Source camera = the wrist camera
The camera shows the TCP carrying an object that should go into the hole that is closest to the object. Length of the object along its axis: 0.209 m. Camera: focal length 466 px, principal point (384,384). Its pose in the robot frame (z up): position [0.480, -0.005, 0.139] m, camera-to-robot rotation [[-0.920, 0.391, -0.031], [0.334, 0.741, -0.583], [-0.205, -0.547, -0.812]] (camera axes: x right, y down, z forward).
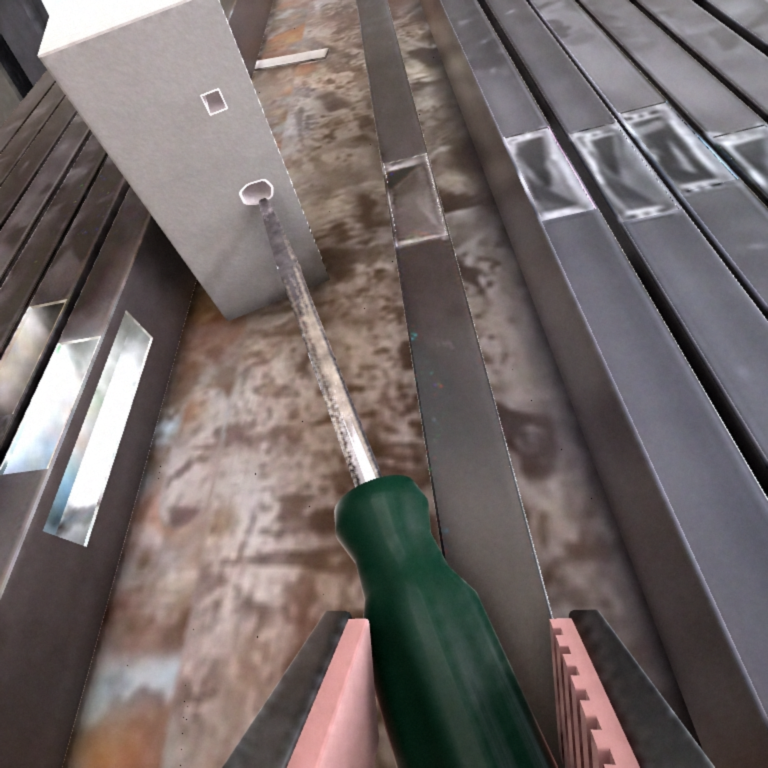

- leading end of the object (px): (263,199)
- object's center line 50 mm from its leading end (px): (292,278)
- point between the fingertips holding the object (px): (461,687)
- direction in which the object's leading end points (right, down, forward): [-0.34, -0.71, 0.61]
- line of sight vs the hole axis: 29°
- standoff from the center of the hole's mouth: 0.7 mm
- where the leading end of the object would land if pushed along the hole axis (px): (262,198)
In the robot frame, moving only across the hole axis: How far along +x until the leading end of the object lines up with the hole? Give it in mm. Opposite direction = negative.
0.8
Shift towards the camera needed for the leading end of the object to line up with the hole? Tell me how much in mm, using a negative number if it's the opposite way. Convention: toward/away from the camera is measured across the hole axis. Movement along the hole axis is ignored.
2.8
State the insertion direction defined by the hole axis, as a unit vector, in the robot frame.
[0.00, -1.00, 0.00]
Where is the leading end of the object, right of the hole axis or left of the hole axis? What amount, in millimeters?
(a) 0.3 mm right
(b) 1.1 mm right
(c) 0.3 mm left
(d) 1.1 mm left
b
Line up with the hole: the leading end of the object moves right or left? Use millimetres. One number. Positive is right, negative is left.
-1.1
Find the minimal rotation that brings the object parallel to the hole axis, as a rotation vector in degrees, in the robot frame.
[-2, 0, -1]
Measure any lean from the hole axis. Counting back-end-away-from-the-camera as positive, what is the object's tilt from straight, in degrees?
-2 degrees
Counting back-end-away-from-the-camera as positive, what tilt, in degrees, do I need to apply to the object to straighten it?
2 degrees
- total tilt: 2°
